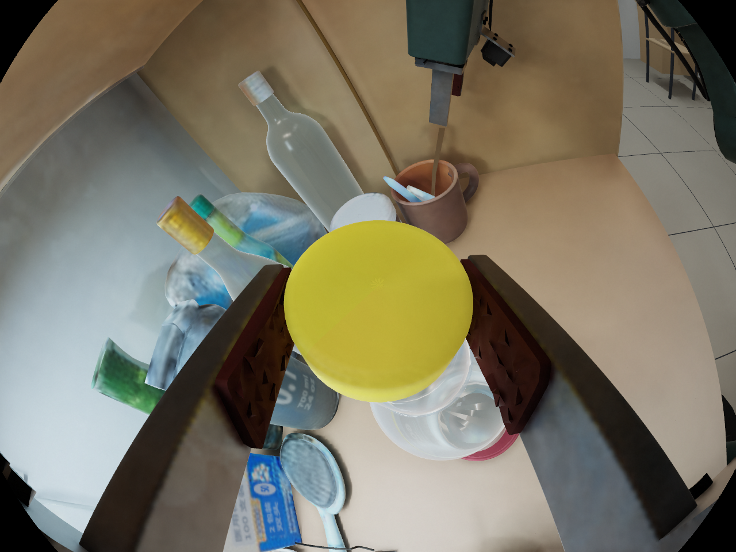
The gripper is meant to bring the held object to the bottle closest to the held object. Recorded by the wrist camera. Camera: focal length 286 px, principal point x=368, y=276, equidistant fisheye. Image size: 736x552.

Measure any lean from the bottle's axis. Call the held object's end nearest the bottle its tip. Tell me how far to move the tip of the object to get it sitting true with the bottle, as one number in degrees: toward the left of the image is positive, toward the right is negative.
-24°
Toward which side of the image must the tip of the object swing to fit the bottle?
Right
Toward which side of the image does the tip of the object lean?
Left
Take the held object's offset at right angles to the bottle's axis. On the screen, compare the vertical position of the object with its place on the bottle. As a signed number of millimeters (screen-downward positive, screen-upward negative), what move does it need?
+0.7 mm
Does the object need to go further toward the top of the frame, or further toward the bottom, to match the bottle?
Further toward the bottom
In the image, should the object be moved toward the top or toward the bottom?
Bottom
